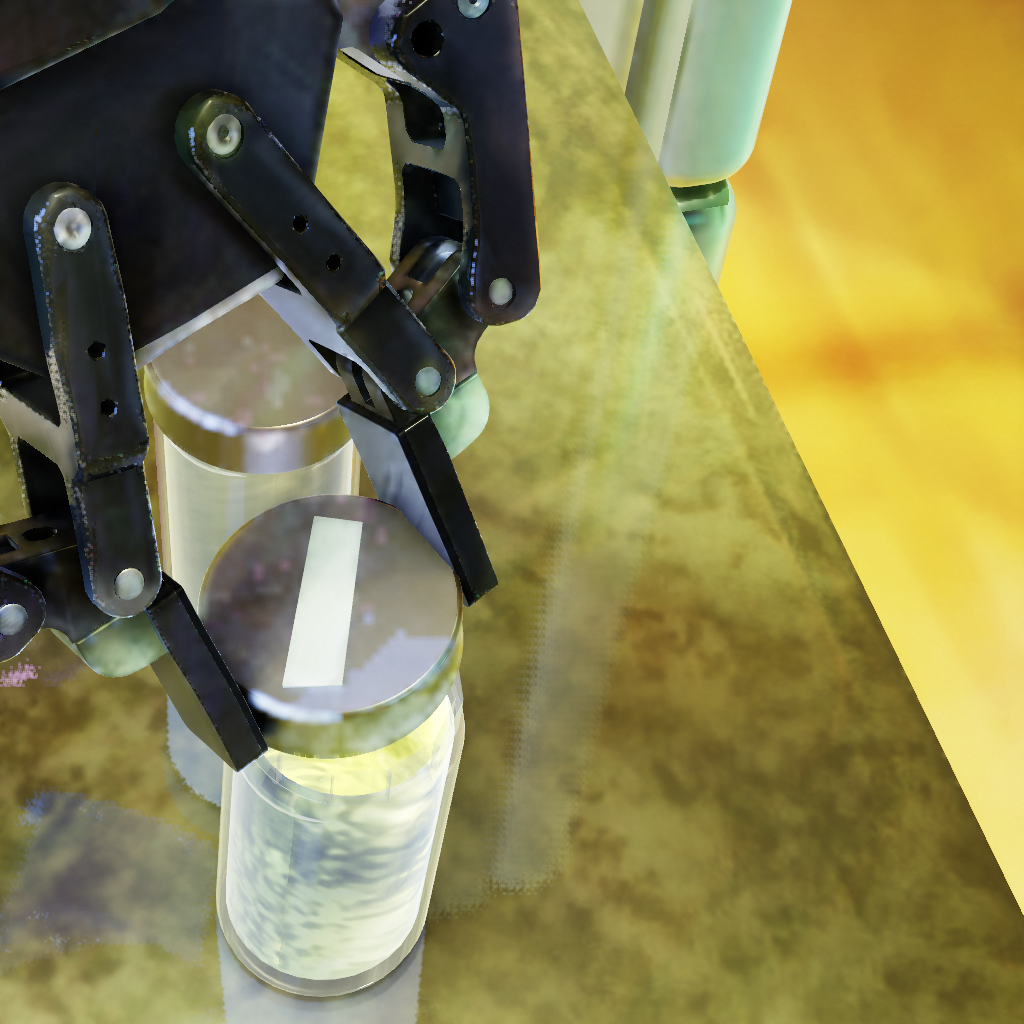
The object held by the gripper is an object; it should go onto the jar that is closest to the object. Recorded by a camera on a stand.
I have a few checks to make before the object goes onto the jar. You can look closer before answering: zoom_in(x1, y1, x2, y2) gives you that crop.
zoom_in(90, 450, 580, 940)
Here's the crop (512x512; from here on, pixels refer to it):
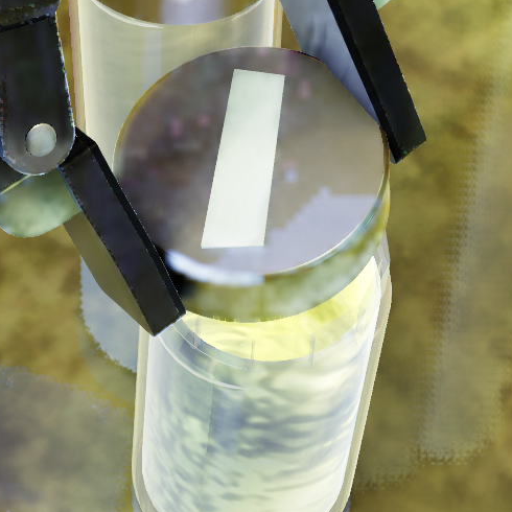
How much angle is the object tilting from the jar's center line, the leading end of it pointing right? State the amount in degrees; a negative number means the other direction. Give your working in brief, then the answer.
Leading end at (252, 200)
10 mm back along its center line: (249, 169)
If it were straight, that would be at (255, 166)
The difference has a component of 5.0 px left
At about 6.18 px/mm, that's 5.0 / 6.18 = 0.8 mm
Its top leans asin(0.8 / 10) = 5° that way, so its leading end points right
Final answer: 5
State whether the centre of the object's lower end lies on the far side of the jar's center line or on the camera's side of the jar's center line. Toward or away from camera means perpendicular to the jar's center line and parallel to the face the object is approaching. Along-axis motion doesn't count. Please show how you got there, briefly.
Leading end at (252, 200), jar at (272, 242)
Gap along the axis ≈ 5.0 mm
Pushed straight on, it lands at (251, 217)
Its miss has a component of 23.5 px away from the camera
Scale that way ≈ 5.03 px/mm
Offset = 23.5 / 5.03 = 4.7 mm
Final answer: far side
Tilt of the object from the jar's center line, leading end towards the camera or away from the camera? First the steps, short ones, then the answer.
If it were straight, the object would be seen about 34° from end-on
It's seen about 30° from end-on
Its top leans 34 - 30 = 4° towards the camera, so its leading end points away from the camera
Final answer: away
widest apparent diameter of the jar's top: 236 px
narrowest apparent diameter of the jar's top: 197 px
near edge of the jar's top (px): (264, 345)
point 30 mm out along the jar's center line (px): (280, 138)
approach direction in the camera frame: [-0.10, 0.61, 0.79]
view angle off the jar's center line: 33 deg
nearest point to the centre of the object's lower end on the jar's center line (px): (273, 225)
